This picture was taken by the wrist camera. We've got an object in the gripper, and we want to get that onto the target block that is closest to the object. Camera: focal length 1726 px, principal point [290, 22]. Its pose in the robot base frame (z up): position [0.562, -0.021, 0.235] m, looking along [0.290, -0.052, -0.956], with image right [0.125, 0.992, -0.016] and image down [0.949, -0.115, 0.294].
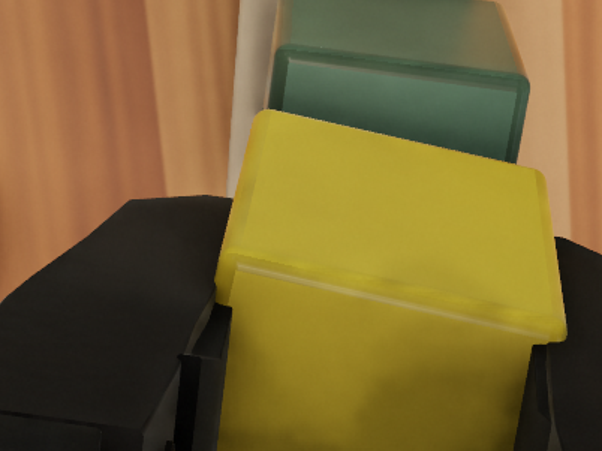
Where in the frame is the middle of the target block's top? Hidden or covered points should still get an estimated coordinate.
[385, 184]
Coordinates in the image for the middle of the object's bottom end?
[371, 260]
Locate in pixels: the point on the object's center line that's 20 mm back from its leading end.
[363, 366]
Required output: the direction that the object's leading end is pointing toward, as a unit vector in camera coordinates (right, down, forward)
[0.08, -0.34, 0.94]
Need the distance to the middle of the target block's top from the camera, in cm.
19.0 cm
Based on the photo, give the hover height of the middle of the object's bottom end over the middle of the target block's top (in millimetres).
19.7
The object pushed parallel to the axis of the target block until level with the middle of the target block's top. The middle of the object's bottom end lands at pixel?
[366, 183]
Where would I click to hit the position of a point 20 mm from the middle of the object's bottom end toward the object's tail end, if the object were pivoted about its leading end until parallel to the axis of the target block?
[377, 357]
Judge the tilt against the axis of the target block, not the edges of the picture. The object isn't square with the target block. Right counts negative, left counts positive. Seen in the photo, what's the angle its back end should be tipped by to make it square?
-3.8°
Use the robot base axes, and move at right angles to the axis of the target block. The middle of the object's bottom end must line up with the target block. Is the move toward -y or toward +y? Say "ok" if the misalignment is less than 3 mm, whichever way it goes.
ok
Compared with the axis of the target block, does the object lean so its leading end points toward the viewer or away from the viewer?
Toward
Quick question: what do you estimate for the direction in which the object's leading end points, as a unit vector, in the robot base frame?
[-0.04, 0.07, -1.00]
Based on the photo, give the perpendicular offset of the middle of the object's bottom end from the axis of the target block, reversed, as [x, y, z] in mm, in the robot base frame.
[0.4, 2.1, 0.0]
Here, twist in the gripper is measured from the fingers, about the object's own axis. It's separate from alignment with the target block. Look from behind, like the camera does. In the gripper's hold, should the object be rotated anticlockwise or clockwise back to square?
It should be rotated anticlockwise by 5.6 degrees.
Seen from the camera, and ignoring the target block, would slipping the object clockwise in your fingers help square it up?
No
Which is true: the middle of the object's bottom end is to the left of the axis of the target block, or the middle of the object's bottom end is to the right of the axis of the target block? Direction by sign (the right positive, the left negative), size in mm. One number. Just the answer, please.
-2.1
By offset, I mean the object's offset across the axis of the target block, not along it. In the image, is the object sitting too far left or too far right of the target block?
Left
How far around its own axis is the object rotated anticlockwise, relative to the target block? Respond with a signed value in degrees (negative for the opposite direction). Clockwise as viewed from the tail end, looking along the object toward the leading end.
-4.5
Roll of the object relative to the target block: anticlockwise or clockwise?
Clockwise
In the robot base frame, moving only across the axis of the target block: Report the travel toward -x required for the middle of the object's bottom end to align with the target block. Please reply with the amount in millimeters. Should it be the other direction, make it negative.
-0.4
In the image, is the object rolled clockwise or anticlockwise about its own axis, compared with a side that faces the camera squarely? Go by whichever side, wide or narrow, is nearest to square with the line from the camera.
Clockwise
